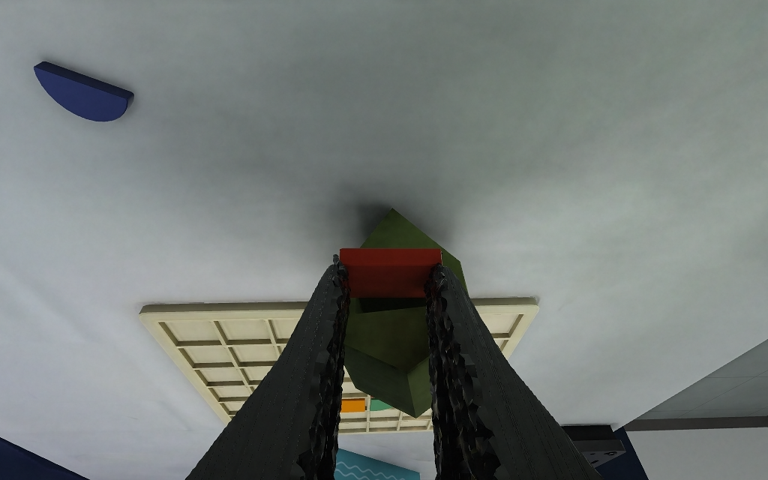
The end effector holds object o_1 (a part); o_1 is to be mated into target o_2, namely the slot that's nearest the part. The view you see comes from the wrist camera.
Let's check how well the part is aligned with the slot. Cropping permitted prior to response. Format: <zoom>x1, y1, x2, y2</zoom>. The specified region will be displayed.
<zoom>300, 170, 510, 380</zoom>
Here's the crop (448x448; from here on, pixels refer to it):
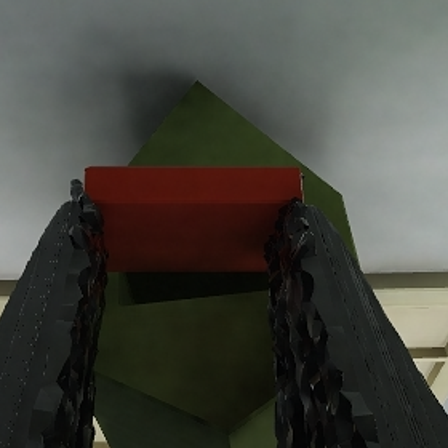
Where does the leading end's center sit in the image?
[184, 256]
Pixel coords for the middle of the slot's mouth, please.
[213, 271]
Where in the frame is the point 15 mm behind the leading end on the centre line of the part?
[189, 218]
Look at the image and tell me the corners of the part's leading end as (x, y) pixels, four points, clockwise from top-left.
[96, 241], [270, 241], [272, 271], [95, 272]
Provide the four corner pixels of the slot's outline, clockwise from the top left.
[119, 259], [305, 238], [315, 285], [118, 306]
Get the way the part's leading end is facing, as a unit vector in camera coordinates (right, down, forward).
[-0.04, 0.46, 0.89]
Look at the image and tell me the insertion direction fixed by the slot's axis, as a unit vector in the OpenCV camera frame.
[0.13, 0.69, 0.71]
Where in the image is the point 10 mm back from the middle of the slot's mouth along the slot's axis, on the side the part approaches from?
[206, 232]
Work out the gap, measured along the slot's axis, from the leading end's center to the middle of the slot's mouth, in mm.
6.6
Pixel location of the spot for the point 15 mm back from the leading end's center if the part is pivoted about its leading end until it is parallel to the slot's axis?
[169, 190]
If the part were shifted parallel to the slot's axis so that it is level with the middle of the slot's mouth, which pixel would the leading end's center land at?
[189, 281]
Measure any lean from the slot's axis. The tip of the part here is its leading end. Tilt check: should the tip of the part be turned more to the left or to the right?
right
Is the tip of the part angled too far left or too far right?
Too far left
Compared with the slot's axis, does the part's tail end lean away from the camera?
No
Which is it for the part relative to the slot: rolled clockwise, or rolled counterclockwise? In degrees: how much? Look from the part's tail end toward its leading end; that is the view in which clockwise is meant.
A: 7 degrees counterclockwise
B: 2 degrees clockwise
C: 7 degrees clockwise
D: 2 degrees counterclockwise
B
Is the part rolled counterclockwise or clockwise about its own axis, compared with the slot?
Clockwise
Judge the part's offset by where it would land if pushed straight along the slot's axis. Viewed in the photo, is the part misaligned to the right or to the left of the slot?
Left
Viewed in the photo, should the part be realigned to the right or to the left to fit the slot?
Right
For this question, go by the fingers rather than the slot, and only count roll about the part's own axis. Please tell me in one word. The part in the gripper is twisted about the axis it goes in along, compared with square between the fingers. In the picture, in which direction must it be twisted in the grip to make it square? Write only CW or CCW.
CW
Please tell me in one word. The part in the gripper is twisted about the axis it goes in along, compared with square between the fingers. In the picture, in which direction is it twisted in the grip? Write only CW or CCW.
CCW
